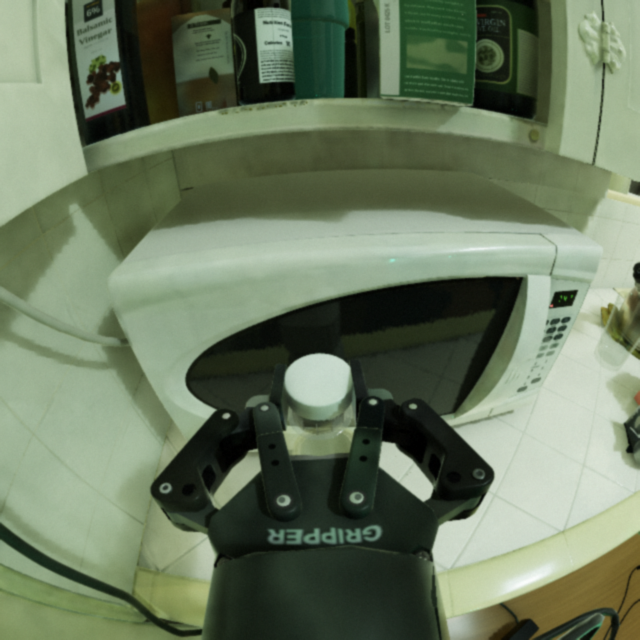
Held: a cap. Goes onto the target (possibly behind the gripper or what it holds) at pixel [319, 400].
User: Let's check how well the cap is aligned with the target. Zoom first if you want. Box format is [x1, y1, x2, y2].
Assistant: [270, 340, 380, 450]
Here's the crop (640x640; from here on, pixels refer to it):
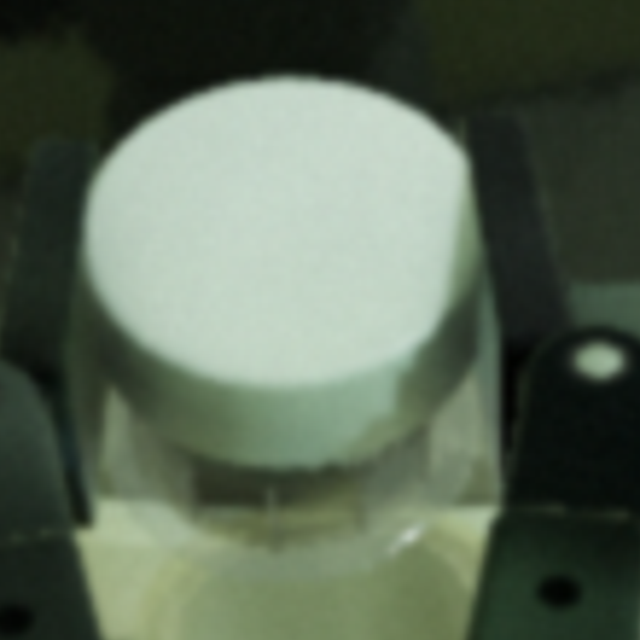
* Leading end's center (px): (288, 305)
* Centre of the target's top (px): (285, 354)
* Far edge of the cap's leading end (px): (277, 163)
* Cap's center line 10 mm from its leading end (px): (284, 242)
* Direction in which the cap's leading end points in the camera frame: [0.04, 0.79, 0.62]
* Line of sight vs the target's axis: 38°
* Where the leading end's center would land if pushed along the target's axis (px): (289, 317)

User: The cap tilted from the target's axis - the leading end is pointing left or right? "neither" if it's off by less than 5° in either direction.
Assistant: neither

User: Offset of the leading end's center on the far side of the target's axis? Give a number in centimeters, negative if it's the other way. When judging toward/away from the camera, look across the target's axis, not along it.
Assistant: +0.48

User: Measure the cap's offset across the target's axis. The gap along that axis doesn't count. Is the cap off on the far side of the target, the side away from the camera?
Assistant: Yes

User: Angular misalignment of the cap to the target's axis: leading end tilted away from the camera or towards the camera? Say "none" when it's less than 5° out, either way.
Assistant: none
